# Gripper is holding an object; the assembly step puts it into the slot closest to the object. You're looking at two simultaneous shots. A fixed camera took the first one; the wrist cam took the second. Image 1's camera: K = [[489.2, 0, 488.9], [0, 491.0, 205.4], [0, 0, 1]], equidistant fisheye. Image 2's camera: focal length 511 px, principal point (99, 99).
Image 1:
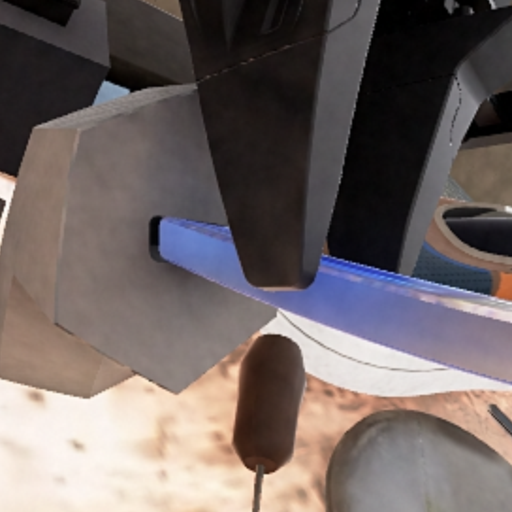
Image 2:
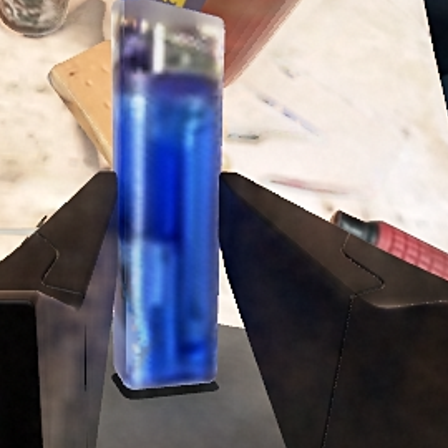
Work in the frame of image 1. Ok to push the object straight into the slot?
No. Roll the object 2.5 degrees counterclockwise, as seen from its tail end. Then push it straight in.
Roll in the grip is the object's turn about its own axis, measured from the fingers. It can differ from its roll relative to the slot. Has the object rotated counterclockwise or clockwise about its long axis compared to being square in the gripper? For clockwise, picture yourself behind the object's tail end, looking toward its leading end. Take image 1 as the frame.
Counterclockwise
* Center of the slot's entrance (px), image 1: (190, 242)
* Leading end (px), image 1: (194, 241)
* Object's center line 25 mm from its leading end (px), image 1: (268, 267)
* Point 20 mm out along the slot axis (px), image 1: (244, 261)
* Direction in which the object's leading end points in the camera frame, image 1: [-0.92, -0.14, 0.37]
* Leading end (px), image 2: (164, 377)
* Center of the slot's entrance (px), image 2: (164, 381)
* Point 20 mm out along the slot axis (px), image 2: (167, 294)
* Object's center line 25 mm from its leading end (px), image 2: (165, 266)
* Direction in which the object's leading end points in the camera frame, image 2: [0.00, 1.00, 0.07]
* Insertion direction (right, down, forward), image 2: [-0.03, 1.00, 0.08]
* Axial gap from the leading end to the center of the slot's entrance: 1.2 mm
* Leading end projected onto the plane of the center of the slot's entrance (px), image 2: (164, 383)
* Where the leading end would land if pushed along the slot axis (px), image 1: (191, 240)
